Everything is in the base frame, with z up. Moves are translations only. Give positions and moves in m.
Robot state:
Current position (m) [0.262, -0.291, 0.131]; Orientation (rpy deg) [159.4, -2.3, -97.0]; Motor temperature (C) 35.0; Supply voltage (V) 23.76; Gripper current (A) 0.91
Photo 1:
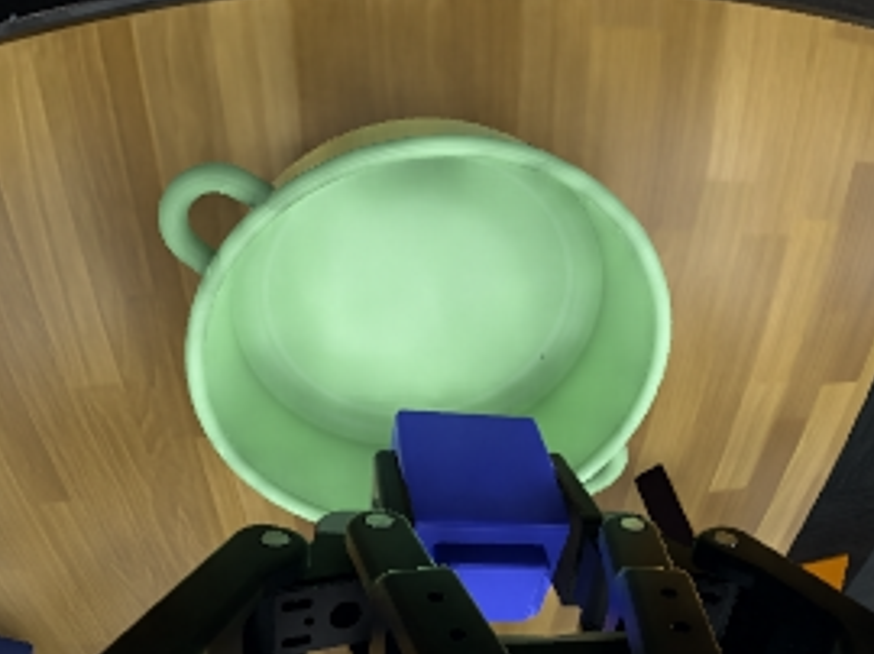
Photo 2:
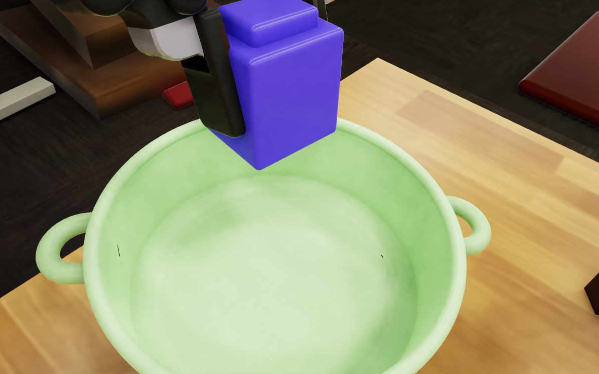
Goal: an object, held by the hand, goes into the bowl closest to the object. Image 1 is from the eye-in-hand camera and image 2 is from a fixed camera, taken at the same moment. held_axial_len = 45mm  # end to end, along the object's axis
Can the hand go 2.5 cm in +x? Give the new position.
[0.287, -0.291, 0.131]
